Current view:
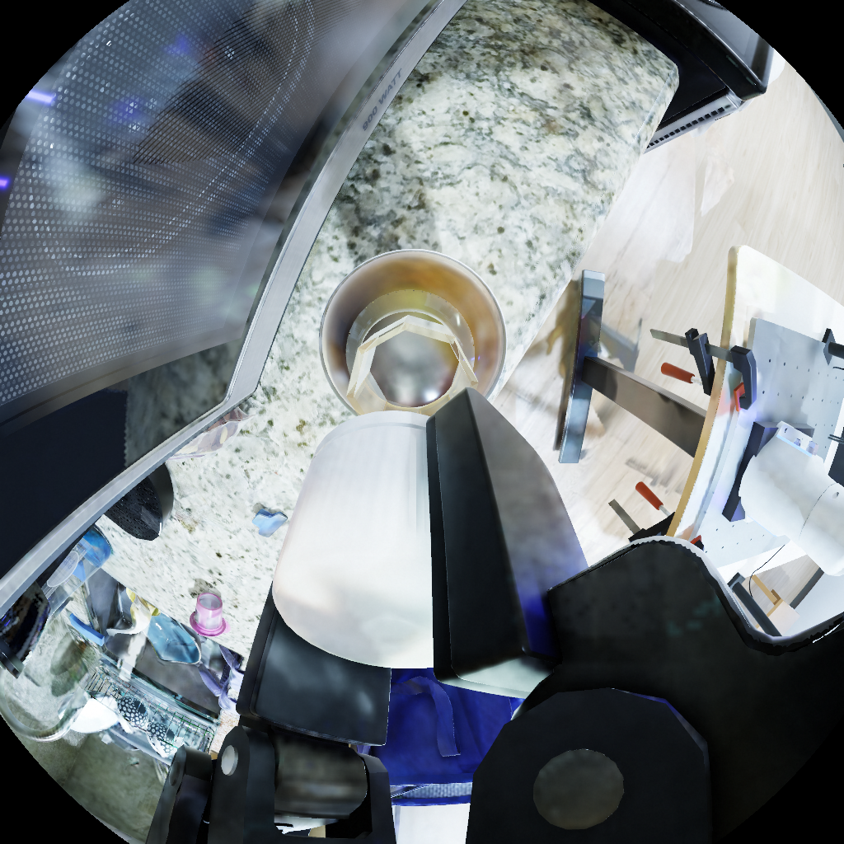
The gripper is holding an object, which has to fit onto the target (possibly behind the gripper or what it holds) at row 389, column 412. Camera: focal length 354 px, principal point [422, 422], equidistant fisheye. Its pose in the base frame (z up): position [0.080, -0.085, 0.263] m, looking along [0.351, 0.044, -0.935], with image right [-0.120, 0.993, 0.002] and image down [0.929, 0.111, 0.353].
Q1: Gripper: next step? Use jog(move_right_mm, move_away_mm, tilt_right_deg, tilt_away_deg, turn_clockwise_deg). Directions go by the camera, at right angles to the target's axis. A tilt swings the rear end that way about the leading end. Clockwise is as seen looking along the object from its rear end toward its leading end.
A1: jog(0.5, -13.7, 0, -9, 0)
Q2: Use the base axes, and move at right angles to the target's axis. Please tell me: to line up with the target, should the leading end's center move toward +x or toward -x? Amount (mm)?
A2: 13.7 mm -x
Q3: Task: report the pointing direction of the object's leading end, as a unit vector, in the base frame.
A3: [-0.16, 0.00, -0.99]
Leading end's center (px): [398, 491]
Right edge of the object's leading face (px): [488, 499]
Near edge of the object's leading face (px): [406, 410]
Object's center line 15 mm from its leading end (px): [391, 562]
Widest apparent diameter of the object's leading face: 181 px
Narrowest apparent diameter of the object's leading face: 137 px
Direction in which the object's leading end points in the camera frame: [0.02, -0.49, 0.87]
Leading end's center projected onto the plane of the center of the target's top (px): [402, 454]
